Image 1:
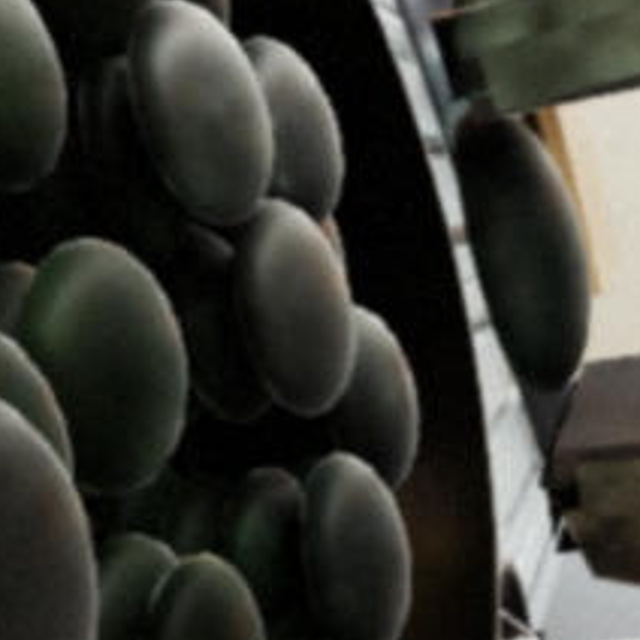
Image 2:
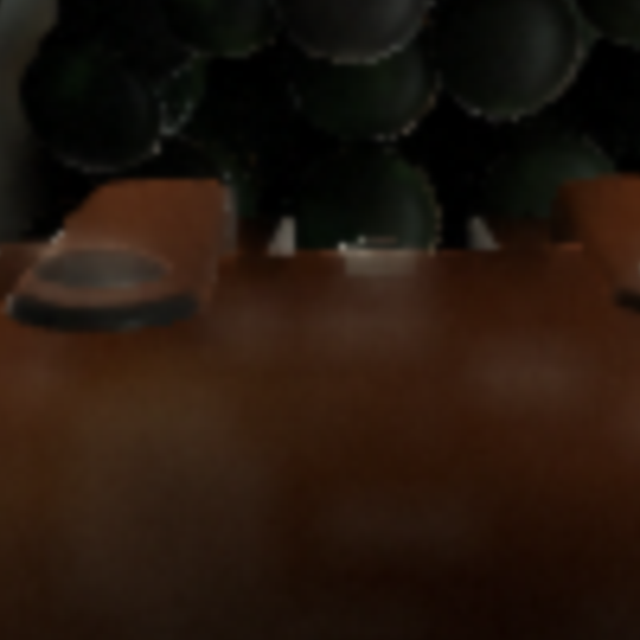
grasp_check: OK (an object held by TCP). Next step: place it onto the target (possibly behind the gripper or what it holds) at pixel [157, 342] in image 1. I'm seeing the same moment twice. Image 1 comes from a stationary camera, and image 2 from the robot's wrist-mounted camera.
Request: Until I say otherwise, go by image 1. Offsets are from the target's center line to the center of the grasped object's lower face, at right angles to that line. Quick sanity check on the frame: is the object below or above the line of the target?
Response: Above
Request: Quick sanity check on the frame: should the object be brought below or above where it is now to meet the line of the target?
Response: Below
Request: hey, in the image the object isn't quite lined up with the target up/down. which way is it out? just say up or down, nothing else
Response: up
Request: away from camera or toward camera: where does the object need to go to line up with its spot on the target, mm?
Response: toward camera, 1.5 mm
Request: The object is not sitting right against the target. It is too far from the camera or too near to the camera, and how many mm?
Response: Too far from the camera, by 1.5 mm.
